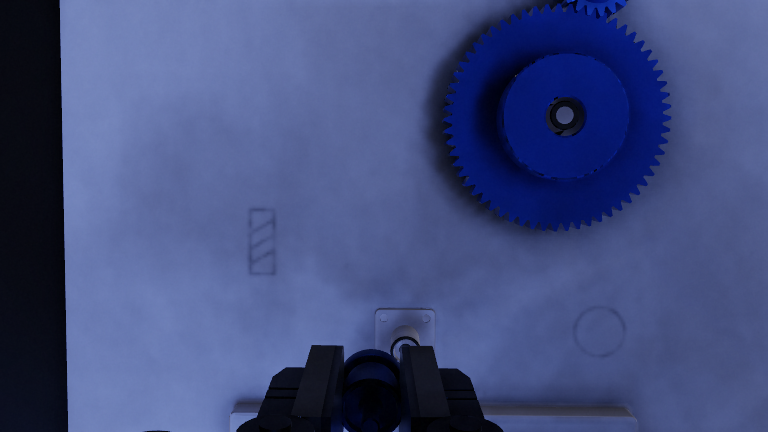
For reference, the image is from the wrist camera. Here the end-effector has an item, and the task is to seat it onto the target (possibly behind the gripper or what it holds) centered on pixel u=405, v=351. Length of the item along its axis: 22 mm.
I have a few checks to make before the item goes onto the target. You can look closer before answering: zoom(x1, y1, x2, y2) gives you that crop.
zoom(300, 242, 490, 432)
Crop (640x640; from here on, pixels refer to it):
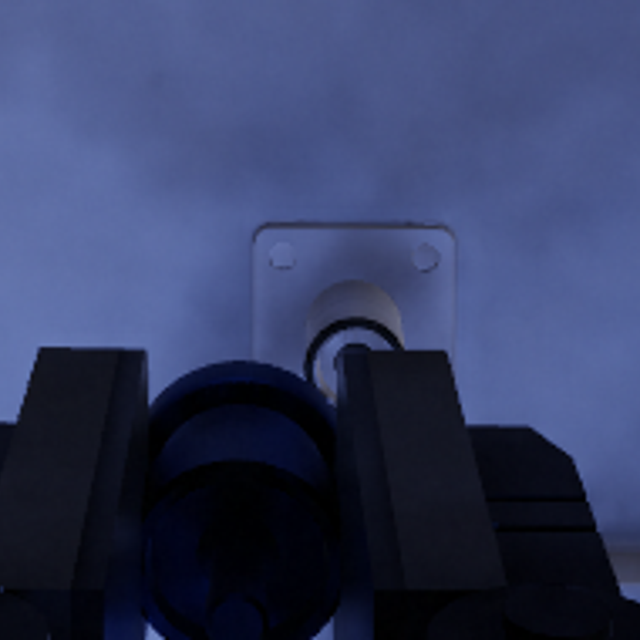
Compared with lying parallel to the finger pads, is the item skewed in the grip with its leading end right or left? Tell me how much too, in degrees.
right, 1 degree
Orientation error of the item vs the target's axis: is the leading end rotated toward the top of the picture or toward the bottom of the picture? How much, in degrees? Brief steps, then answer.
Leading end at x=241, y=460
20 mm back along its center line: x=236, y=603
If it were straight, that would be at x=230, y=556
The difference has a component of 48.6 px toward the bottom of the picture
At about 16.59 px/mm, that's 48.6 / 16.59 = 2.9 mm
Its rear end leans asin(2.9 / 20) = 8° that way, so its leading end points toward the top of the picture
Answer: up, 8 degrees
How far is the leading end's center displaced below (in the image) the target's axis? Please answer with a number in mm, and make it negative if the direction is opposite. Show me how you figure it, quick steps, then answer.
Leading end at x=241, y=460, target at x=356, y=370
Gap along the axis ≈ 33.6 mm
Pushed straight on, it lands at x=255, y=342
Its miss has a component of 27.5 px toward the top of the picture
Scale that way ≈ 12.19 px/mm
Offset = 27.5 / 12.19 = 2.3 mm
Answer: -2.3
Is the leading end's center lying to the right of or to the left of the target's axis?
left
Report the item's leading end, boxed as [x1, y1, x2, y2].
[131, 357, 351, 561]
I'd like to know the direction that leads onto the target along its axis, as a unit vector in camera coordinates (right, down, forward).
[0.02, -0.06, 1.00]
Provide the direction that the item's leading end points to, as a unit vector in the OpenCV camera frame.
[0.00, -0.21, 0.98]
